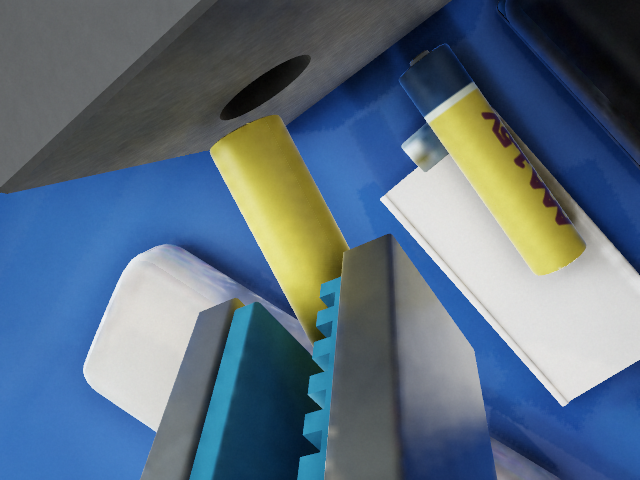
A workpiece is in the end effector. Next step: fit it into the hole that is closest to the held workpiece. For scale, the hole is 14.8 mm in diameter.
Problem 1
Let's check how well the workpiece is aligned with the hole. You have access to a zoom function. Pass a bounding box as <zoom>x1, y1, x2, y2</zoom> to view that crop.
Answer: <zoom>20, 40, 360, 380</zoom>
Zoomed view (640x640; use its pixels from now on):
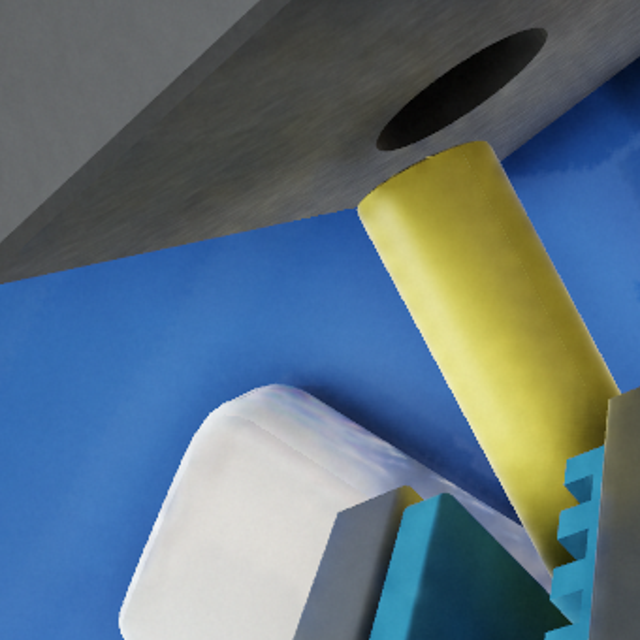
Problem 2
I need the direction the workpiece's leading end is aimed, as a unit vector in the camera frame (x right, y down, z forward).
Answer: [-0.47, -0.88, -0.04]
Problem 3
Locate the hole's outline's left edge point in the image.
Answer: (377, 149)
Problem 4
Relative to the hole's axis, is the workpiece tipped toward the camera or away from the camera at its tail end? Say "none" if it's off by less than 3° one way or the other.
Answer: none
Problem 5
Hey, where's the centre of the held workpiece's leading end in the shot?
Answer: (421, 173)
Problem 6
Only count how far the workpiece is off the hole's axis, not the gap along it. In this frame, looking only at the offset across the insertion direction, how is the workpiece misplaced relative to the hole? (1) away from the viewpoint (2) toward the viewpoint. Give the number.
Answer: 2
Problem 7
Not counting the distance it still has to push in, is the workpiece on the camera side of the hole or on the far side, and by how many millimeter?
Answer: On the camera side, 4.2 mm.
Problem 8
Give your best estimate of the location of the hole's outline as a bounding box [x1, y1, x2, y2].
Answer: [376, 27, 547, 151]
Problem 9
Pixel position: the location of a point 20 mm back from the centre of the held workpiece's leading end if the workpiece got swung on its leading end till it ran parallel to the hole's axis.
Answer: (582, 414)
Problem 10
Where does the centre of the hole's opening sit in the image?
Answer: (462, 91)
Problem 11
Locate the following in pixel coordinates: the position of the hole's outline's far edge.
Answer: (471, 111)
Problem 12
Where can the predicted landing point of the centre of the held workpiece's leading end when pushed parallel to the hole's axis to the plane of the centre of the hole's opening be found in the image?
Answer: (388, 125)
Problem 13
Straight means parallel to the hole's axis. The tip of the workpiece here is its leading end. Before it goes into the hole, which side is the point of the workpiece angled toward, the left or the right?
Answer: It's angled toward the right.
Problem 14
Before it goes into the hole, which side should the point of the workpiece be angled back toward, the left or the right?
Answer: It should be angled back toward the left.
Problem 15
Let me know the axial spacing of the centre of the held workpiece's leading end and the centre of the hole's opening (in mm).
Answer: 3.9 mm
